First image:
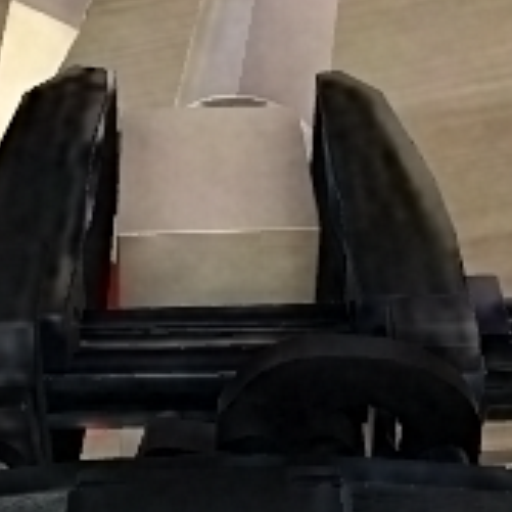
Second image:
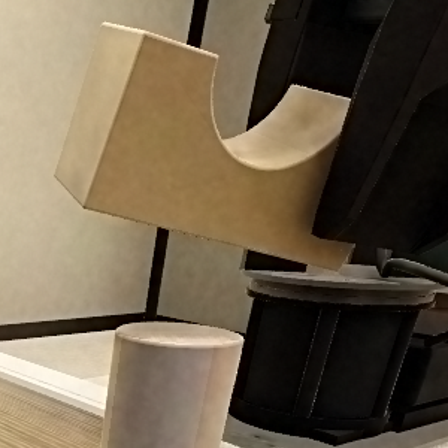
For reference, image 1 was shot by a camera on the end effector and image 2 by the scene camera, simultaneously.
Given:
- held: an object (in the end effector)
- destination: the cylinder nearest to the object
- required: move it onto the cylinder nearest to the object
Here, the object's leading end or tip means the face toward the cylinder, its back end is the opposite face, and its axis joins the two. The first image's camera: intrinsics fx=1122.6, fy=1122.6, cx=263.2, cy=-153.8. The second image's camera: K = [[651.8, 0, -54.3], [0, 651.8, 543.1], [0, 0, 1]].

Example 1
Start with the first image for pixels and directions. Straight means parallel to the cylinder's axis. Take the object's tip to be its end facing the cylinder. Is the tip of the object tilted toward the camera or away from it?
away
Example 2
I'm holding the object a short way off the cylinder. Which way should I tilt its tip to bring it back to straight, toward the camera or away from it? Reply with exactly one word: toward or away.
toward
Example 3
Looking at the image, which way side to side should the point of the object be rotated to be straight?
Right
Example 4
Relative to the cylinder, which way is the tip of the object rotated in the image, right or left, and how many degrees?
Left, 11 degrees
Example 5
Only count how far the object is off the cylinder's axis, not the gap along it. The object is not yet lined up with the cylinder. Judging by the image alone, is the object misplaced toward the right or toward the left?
Toward the left
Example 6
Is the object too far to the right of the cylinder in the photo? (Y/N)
N
